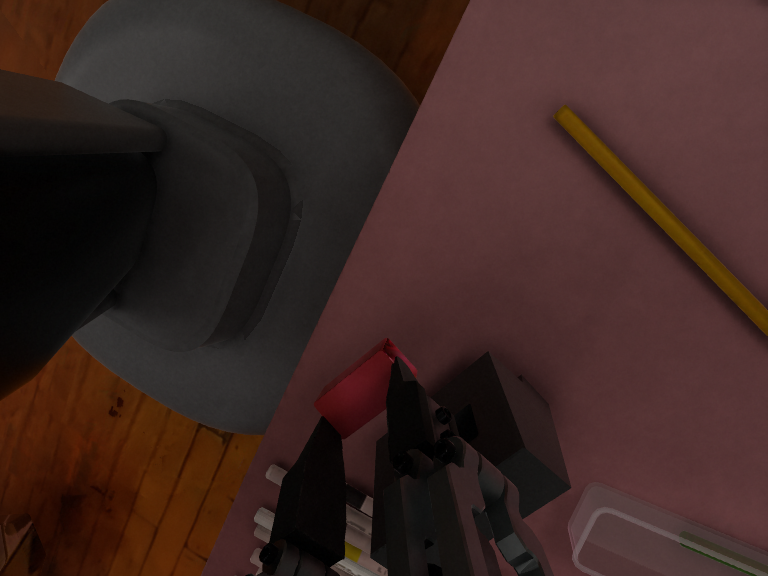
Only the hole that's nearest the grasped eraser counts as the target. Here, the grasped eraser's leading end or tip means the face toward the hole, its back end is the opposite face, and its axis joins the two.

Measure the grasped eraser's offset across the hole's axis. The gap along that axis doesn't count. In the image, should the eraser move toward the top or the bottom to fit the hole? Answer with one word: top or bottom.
top
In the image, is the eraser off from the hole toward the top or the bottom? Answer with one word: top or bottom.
bottom
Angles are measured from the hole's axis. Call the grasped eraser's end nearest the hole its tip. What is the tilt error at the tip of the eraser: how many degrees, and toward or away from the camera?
9° toward the camera
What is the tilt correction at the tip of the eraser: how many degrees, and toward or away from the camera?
9° away from the camera
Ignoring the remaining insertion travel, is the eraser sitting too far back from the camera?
No.
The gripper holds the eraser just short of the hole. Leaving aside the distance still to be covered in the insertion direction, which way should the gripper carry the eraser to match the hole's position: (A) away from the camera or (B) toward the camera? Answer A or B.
A
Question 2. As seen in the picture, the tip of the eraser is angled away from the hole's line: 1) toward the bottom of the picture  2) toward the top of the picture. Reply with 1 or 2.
1
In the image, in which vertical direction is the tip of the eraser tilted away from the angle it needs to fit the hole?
Down
